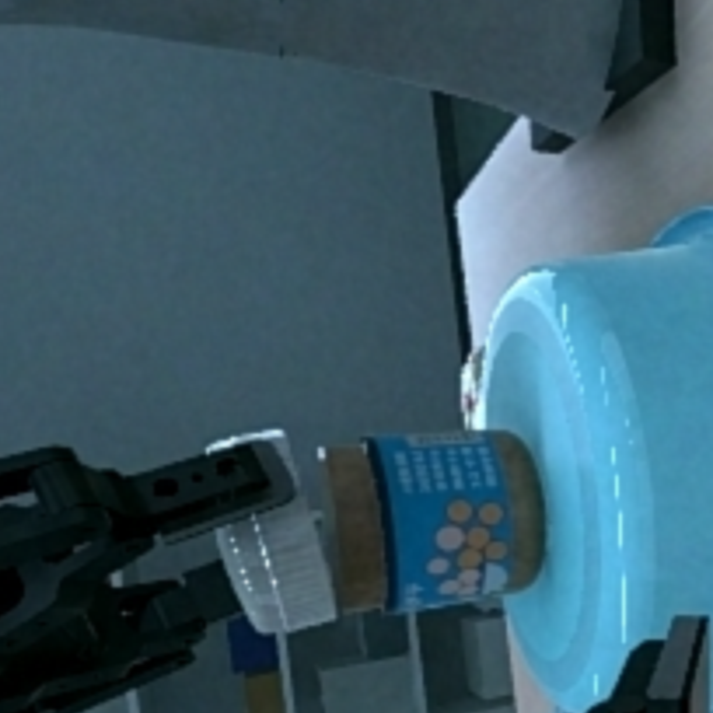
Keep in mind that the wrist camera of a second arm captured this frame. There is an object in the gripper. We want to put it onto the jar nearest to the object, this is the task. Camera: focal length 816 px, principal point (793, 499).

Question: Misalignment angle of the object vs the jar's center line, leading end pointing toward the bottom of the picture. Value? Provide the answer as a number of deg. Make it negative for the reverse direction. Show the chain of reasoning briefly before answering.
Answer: Leading end at (309, 525)
20 mm back along its center line: (244, 539)
If it were straight, that would be at (243, 532)
The difference has a component of 7.6 px toward the bottom of the picture
At about 2.88 px/mm, that's 7.6 / 2.88 = 2.6 mm
Its back end leans asin(2.6 / 20) = 7° that way, so its leading end points toward the top of the picture
=> -7
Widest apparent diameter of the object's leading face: 196 px
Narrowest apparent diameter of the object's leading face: 10 px
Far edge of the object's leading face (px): (305, 525)
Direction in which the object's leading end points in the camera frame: [0.81, -0.24, 0.54]
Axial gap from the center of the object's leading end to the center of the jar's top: 6.5 mm
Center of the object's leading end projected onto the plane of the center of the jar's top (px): (330, 522)
